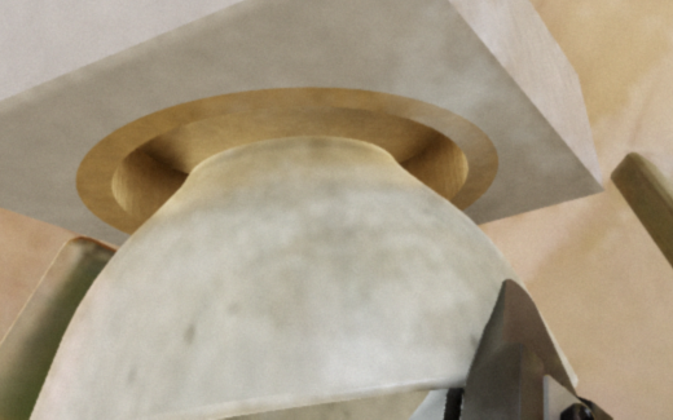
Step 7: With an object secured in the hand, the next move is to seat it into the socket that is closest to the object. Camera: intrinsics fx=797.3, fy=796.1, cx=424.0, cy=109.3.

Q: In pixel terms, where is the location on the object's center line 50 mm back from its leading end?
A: (310, 395)
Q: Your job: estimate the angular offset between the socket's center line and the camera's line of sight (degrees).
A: 67.0 degrees
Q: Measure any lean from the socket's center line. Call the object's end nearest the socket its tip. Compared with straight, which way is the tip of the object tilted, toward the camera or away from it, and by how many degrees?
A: Toward the camera, 3.1°
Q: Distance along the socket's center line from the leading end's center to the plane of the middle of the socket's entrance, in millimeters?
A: 1.7 mm
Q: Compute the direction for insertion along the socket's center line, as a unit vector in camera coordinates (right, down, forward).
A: [-0.11, -0.88, 0.47]
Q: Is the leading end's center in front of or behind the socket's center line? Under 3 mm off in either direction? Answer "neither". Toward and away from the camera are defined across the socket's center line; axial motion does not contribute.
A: In front
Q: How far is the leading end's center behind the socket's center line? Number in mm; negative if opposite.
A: -11.5
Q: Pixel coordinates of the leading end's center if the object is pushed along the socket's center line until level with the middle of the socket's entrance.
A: (293, 171)
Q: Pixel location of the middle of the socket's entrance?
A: (296, 189)
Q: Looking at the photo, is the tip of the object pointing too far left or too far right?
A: It's pointing too far left.
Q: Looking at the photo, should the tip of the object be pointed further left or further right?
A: It should be pointed further right.
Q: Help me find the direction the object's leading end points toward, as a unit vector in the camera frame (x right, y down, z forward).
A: [-0.14, -0.90, 0.41]
